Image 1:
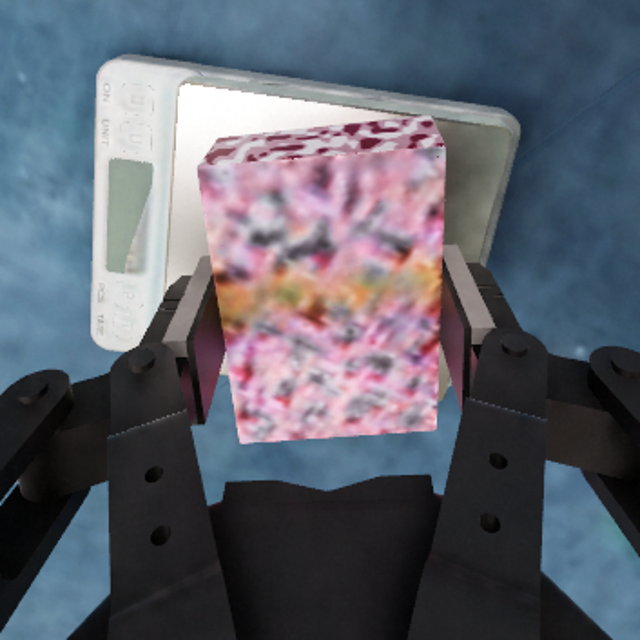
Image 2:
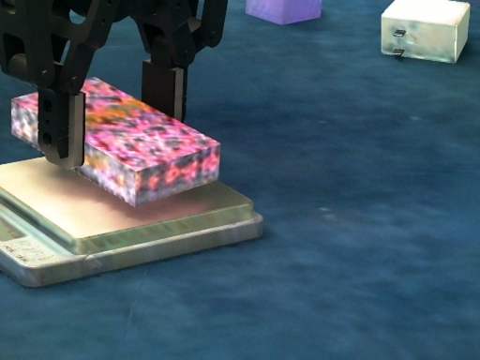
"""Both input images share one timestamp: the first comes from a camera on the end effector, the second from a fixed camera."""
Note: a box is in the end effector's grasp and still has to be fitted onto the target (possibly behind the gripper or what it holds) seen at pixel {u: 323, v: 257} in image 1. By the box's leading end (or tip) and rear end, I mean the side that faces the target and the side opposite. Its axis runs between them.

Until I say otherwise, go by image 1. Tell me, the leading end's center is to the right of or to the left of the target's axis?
right

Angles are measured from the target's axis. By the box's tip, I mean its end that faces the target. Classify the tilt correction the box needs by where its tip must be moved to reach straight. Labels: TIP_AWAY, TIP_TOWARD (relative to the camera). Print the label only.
TIP_AWAY

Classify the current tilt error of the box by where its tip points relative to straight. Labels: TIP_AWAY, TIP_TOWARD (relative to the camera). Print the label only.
TIP_TOWARD

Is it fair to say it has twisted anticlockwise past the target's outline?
Yes

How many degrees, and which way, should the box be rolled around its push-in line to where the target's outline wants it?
12° clockwise.

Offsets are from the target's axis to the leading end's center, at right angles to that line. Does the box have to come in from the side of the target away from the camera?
No
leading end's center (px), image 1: (330, 269)
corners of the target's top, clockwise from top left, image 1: (175, 77), (517, 127), (445, 405), (156, 369)
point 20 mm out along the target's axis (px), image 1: (322, 295)
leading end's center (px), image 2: (111, 156)
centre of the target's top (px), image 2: (112, 185)
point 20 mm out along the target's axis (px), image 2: (113, 146)
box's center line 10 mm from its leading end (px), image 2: (114, 137)
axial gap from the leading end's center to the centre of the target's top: 13 mm
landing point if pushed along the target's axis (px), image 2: (111, 181)
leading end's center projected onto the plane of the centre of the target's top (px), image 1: (330, 245)
